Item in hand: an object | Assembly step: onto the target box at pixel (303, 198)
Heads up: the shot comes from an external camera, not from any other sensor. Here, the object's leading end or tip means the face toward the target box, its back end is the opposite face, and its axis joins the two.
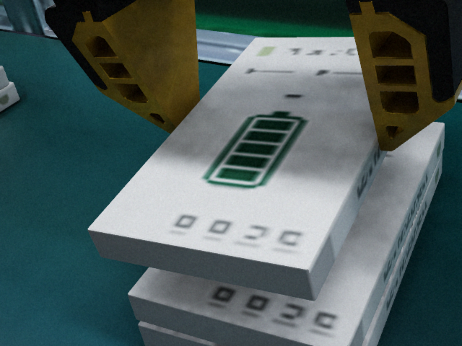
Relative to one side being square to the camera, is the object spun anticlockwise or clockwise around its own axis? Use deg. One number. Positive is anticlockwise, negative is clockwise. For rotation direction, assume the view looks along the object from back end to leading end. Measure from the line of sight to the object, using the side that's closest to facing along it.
-31

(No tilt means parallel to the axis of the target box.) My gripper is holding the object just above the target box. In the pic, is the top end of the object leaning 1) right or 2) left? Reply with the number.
2

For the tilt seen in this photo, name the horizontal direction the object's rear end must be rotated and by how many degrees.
Right, 5°

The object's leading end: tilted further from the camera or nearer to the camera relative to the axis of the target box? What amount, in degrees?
Further, 2 deg

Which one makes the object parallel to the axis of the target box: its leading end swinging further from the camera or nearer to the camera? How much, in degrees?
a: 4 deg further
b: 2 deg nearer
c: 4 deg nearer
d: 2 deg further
b

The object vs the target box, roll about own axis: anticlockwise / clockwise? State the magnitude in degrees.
0 deg

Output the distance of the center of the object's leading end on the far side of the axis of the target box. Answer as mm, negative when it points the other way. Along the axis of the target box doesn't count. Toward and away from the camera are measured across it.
3.1

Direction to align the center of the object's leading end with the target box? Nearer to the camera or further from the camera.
Nearer
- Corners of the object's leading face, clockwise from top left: (261, 62), (430, 64), (315, 302), (99, 257)
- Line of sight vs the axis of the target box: 53 deg
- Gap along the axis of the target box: 20.7 mm
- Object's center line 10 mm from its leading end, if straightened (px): (278, 128)
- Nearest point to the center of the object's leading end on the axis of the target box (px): (298, 154)
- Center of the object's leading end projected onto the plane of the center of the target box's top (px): (287, 195)
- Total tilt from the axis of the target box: 5 deg
